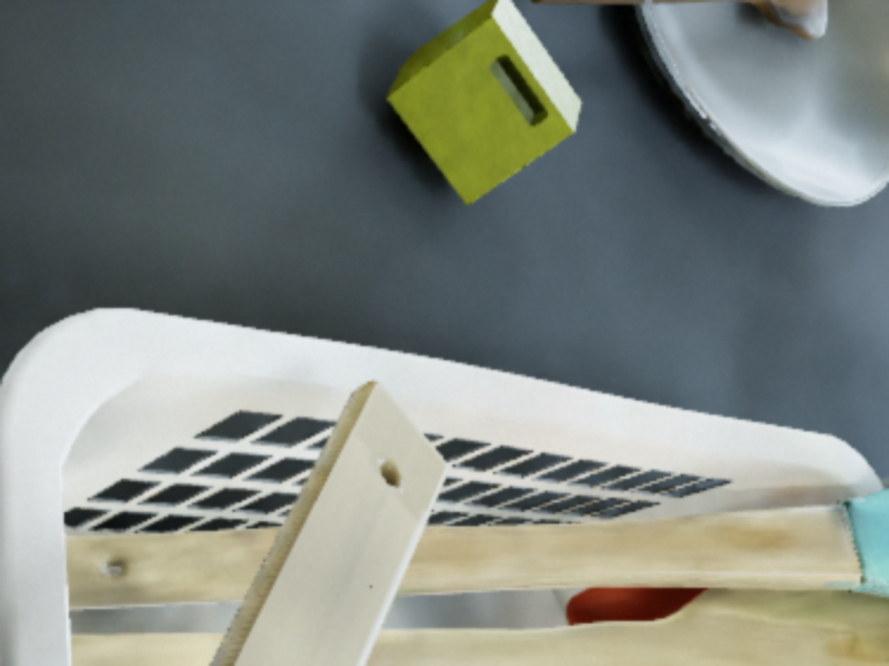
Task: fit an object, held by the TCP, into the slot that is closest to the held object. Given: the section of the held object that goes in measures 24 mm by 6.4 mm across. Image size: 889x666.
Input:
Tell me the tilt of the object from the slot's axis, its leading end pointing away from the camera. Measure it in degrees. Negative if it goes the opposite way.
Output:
-1.1

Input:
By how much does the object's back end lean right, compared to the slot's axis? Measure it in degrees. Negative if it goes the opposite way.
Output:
-4.6

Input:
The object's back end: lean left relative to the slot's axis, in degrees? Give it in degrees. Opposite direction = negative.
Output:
+4.6

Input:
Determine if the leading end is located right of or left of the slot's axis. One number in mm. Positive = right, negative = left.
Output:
+0.1

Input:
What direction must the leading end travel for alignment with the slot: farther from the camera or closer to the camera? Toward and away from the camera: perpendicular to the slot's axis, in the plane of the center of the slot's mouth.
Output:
farther

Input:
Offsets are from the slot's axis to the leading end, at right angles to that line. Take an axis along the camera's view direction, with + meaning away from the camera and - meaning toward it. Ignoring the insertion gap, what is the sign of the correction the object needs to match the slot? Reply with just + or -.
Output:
+

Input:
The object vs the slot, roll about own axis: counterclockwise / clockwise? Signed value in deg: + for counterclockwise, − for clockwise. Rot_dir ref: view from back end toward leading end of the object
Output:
+1.3

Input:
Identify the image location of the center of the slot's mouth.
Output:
[518, 91]

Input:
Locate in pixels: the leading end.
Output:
[403, 427]

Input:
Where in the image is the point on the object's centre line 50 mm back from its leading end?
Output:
[326, 576]

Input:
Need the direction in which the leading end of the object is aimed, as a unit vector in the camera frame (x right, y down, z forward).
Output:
[0.33, -0.55, 0.77]

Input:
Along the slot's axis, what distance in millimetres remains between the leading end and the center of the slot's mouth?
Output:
221.3 mm

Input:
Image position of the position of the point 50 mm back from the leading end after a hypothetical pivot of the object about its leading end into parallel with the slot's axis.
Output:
[351, 580]

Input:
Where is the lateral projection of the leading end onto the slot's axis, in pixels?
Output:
[399, 439]

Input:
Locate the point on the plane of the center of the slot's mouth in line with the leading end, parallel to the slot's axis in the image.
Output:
[522, 82]
